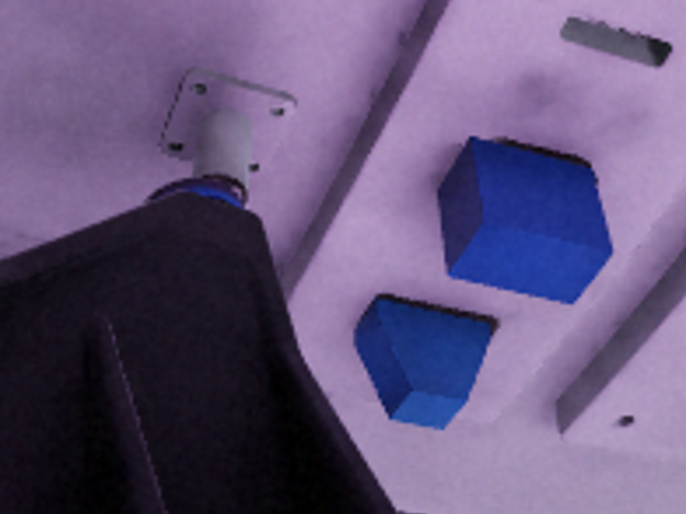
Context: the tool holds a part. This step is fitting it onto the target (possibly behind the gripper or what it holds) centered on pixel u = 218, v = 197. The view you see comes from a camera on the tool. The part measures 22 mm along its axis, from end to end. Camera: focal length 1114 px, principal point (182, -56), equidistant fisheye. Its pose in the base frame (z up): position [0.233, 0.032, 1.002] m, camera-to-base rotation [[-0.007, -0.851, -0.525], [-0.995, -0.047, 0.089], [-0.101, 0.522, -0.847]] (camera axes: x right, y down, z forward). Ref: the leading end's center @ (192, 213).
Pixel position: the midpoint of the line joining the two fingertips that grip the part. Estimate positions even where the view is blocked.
(187, 243)
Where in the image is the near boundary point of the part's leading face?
(196, 175)
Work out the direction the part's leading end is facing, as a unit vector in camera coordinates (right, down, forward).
[-0.08, -0.52, 0.85]
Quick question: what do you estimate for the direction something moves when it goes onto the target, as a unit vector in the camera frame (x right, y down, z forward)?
[0.10, -0.52, 0.85]
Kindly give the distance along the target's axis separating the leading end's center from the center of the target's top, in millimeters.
6.7
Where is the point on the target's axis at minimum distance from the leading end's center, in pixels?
(214, 230)
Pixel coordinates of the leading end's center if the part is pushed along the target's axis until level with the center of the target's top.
(196, 179)
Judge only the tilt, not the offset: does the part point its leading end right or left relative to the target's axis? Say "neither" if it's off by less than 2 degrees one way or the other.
Left
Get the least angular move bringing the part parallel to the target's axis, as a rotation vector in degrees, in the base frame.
[-10, 0, 0]
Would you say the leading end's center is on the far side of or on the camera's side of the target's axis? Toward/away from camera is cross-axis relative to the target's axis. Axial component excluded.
Camera's side
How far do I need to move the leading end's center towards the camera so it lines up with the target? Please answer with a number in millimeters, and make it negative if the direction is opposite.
-2.9
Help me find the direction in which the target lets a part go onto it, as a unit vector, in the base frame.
[0.00, 0.00, -1.00]
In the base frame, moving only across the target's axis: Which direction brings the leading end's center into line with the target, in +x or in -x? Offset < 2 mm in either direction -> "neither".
-x
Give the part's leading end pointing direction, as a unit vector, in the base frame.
[0.00, 0.18, -0.98]
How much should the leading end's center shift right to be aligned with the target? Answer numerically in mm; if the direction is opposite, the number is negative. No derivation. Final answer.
3.4
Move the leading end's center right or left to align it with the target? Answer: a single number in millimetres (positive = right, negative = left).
3.4
